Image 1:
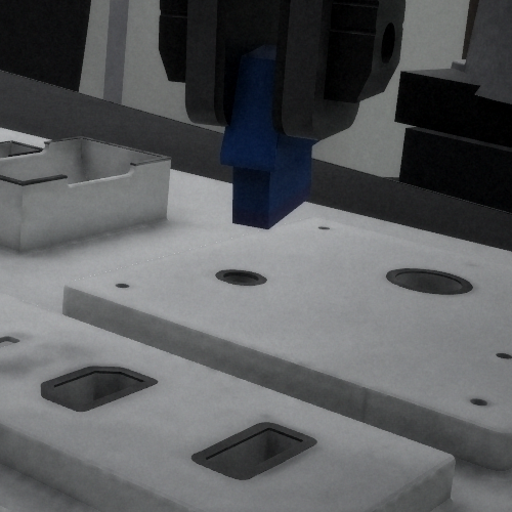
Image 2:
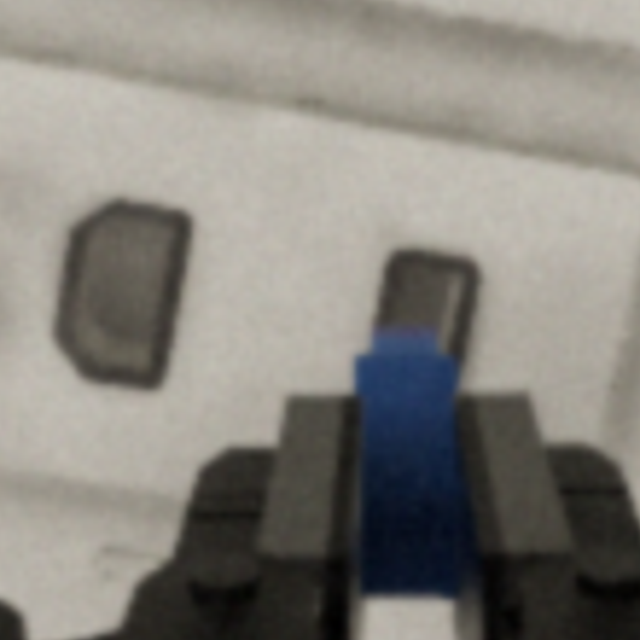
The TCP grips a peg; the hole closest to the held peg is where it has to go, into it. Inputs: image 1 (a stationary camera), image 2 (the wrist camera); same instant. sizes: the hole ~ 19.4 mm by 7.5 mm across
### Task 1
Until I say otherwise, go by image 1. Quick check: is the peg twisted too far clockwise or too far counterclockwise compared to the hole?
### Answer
counterclockwise
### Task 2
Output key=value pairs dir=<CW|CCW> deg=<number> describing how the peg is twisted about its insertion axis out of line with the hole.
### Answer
dir=CCW deg=11
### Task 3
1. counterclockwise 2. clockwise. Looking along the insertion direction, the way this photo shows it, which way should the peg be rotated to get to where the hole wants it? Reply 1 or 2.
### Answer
2
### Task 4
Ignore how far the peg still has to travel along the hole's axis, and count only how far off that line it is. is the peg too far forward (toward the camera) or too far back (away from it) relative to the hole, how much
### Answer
too far back, 6 mm
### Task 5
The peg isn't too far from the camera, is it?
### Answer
Yes, it is.
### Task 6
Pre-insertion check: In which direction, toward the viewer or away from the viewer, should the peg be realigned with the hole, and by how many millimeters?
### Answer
Toward the viewer, 6 mm
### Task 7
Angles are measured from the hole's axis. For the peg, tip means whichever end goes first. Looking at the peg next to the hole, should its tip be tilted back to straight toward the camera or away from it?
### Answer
Its tip should be tilted back toward the camera.
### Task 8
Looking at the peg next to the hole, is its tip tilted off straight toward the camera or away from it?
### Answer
Its tip is tilted off away from the camera.
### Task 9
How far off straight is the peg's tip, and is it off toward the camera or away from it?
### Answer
6°, away from the camera
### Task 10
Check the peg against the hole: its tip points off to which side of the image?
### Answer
Right
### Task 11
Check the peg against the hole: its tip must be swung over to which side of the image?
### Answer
Left
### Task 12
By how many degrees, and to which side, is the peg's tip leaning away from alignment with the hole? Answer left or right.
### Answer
4 degrees, right
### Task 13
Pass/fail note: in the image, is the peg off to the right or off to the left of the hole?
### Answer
Off to the left
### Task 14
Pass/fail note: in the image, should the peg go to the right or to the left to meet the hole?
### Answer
To the right
